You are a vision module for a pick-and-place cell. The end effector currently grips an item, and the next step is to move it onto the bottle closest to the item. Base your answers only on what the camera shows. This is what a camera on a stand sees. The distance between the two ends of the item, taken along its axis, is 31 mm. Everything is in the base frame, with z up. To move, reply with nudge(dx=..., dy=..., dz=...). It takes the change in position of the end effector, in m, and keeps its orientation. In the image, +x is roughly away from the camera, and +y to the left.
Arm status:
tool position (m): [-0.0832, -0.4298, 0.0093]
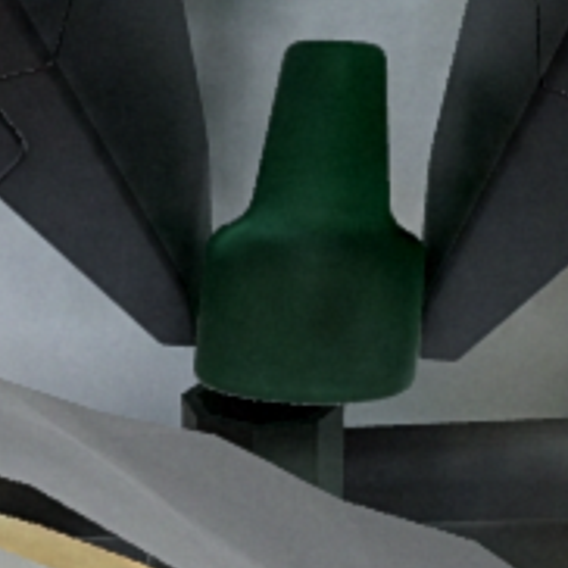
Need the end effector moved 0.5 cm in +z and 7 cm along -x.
nudge(dx=-0.0700, dy=0.0000, dz=0.0050)
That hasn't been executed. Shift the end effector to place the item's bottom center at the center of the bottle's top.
nudge(dx=0.0092, dy=0.0041, dz=-0.0051)
